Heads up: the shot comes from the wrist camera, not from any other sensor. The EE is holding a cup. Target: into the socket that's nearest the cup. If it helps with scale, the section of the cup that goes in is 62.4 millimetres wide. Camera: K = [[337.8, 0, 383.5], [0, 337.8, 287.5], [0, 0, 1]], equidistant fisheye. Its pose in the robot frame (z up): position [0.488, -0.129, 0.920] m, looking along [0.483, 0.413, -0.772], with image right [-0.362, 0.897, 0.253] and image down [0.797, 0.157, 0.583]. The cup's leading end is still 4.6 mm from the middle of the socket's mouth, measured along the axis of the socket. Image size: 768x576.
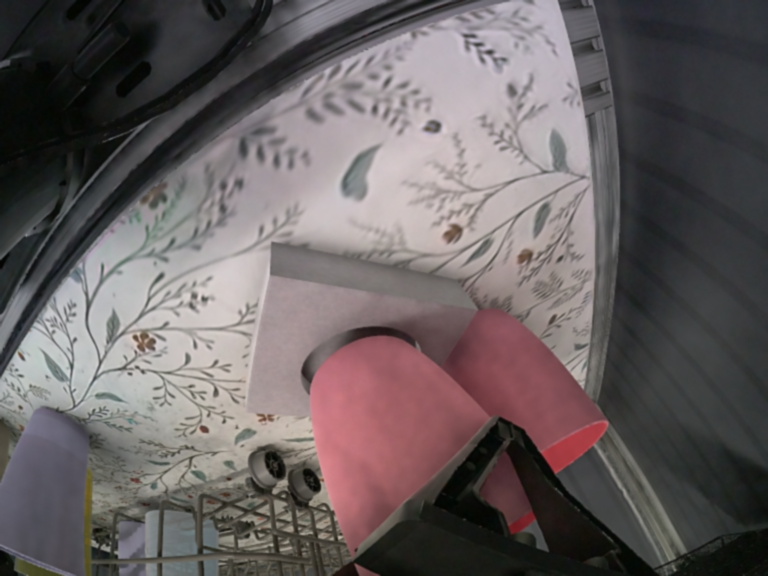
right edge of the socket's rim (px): [421, 355]
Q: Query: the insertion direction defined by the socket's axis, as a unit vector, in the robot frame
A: [0.00, 0.00, -1.00]
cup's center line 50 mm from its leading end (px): [406, 454]
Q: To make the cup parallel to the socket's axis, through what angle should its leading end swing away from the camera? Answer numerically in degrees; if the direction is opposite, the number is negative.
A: -3
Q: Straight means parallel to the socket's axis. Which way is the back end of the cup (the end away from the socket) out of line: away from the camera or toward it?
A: Toward it
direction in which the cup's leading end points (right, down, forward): [-0.41, -0.50, 0.77]
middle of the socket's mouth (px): [362, 372]
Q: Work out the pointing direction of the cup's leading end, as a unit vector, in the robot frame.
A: [0.12, -0.13, -0.98]
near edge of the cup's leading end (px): [352, 339]
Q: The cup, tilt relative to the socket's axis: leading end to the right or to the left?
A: left
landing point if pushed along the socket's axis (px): [361, 370]
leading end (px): [363, 377]
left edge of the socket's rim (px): [303, 387]
